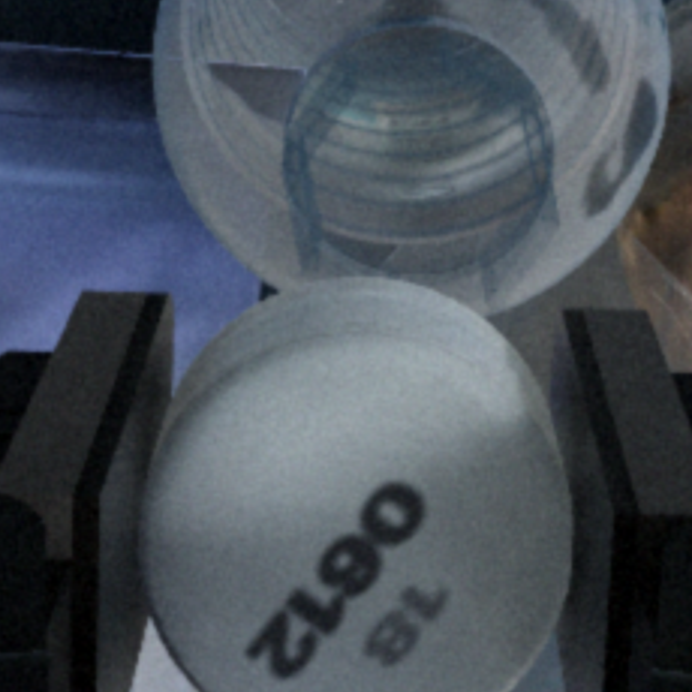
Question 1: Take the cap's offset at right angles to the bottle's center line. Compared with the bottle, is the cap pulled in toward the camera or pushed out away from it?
Pushed out

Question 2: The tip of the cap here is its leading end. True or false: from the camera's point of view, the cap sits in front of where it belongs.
False

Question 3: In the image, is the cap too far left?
Yes

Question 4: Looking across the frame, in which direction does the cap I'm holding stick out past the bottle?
To the left.

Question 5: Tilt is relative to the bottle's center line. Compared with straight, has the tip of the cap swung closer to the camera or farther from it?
farther

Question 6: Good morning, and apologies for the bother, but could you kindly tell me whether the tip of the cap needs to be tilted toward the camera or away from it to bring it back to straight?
Toward
